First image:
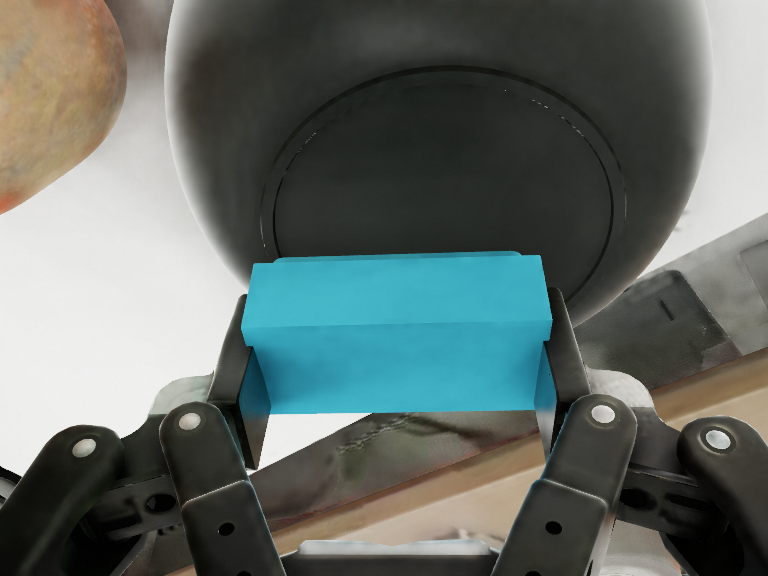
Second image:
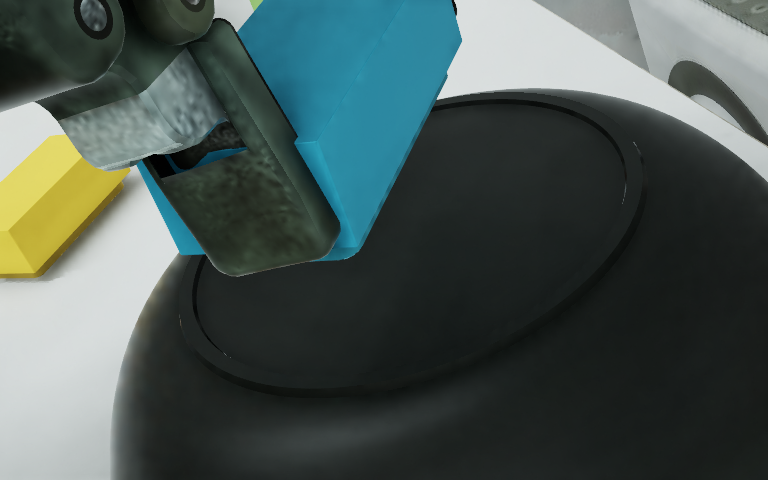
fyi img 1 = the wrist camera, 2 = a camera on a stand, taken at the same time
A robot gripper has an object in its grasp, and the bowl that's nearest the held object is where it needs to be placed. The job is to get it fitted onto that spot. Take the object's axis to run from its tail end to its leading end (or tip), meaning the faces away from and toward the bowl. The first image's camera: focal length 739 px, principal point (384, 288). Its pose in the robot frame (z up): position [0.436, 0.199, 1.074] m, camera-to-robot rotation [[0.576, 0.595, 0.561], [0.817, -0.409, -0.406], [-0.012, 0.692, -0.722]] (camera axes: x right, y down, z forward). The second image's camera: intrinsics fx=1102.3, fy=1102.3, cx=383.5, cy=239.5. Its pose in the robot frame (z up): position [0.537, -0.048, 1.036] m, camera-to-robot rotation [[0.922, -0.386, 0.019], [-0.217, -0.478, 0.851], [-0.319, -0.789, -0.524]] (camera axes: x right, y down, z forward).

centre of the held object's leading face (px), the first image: (398, 292)
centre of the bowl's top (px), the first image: (441, 234)
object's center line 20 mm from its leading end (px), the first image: (398, 357)
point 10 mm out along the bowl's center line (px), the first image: (442, 259)
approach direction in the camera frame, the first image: [0.01, -0.69, 0.72]
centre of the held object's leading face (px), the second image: (341, 161)
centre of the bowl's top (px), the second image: (402, 222)
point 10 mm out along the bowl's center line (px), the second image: (386, 181)
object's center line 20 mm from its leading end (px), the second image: (305, 63)
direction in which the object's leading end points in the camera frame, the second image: [0.29, 0.79, 0.55]
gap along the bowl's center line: 22.5 mm
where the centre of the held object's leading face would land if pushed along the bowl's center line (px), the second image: (381, 258)
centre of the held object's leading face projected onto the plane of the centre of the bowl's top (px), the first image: (398, 233)
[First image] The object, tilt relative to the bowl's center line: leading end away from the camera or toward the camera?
toward
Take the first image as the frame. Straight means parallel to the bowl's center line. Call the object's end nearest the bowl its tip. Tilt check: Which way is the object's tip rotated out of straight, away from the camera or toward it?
The tip is rotated 2° toward the camera.
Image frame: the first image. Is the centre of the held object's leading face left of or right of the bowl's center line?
left
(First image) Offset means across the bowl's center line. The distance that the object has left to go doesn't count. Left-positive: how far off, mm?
11.3 mm
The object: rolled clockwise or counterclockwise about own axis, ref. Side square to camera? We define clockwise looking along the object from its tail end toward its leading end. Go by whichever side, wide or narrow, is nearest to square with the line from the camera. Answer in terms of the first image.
counterclockwise
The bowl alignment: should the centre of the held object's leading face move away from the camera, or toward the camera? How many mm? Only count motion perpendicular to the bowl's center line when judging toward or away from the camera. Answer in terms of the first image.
away, 0.8 mm
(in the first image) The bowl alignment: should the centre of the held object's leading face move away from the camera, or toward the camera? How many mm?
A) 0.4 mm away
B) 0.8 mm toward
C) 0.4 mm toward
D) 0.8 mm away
D
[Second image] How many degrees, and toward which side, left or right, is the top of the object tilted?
2 degrees, right
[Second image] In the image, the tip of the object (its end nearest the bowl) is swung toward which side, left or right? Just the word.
left
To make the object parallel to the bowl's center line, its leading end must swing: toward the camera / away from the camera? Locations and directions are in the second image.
toward
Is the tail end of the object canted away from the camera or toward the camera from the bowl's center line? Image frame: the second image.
toward
